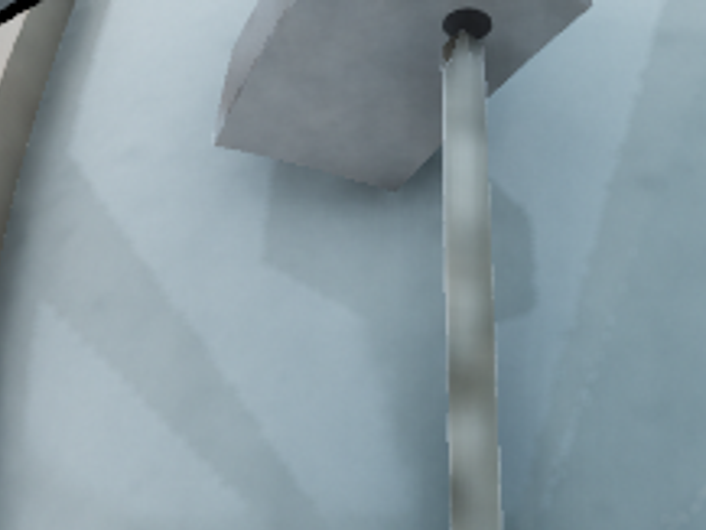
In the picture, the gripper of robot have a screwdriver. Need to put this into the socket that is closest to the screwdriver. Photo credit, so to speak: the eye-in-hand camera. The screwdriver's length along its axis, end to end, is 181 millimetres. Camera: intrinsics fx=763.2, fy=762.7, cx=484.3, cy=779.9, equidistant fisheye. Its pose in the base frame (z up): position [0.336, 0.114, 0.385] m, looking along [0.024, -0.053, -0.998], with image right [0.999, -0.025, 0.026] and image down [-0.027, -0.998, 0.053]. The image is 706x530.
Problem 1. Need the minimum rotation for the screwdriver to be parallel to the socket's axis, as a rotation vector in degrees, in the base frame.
[-6, 0, 0]

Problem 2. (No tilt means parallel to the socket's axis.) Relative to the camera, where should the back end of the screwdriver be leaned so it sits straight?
Toward the camera

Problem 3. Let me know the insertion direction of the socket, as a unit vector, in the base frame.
[0.00, 1.00, 0.00]

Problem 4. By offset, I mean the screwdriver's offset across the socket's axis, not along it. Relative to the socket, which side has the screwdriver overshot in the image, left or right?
Left

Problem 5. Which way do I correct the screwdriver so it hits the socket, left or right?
right

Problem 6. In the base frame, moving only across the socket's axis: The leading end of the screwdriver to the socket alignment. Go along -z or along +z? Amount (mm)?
0.2 mm +z

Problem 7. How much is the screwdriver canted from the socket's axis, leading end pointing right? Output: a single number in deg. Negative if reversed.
0

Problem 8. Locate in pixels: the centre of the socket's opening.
(467, 24)

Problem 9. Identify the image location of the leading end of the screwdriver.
(462, 34)

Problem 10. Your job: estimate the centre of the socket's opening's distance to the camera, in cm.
11.5 cm

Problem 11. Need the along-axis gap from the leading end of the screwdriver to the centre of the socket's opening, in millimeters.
2.0

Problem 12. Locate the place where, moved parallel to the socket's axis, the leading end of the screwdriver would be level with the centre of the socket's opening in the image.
(462, 25)

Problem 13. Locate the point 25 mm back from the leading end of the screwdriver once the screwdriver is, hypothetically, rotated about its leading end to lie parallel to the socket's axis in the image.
(464, 155)
